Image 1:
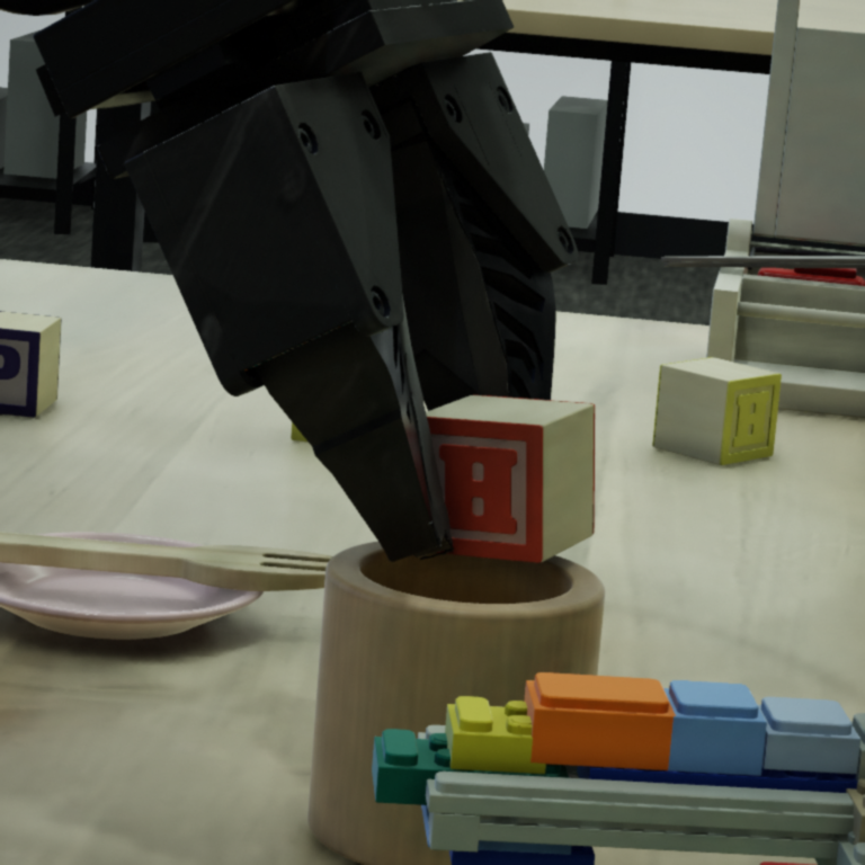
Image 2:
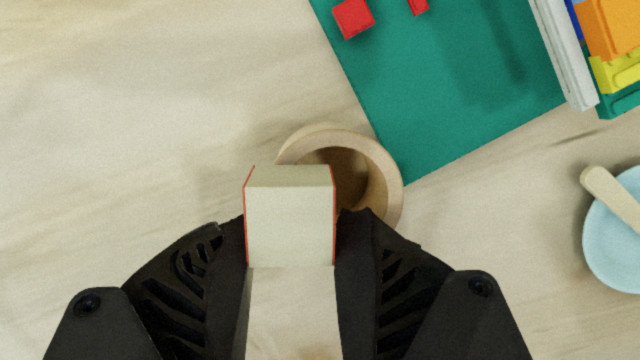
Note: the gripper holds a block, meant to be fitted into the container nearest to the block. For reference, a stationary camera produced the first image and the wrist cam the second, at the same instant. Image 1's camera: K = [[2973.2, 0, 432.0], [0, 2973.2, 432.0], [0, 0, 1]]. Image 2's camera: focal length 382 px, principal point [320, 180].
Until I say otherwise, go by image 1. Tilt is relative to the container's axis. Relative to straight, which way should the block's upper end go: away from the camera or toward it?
Its upper end should go toward the camera.
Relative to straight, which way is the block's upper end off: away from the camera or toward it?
Its upper end is off away from the camera.
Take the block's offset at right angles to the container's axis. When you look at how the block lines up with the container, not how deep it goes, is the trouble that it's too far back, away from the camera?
Yes
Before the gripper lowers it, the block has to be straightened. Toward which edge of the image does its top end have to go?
Right
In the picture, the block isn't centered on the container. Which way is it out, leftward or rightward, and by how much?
Rightward, 8 mm
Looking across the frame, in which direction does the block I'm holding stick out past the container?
To the right.
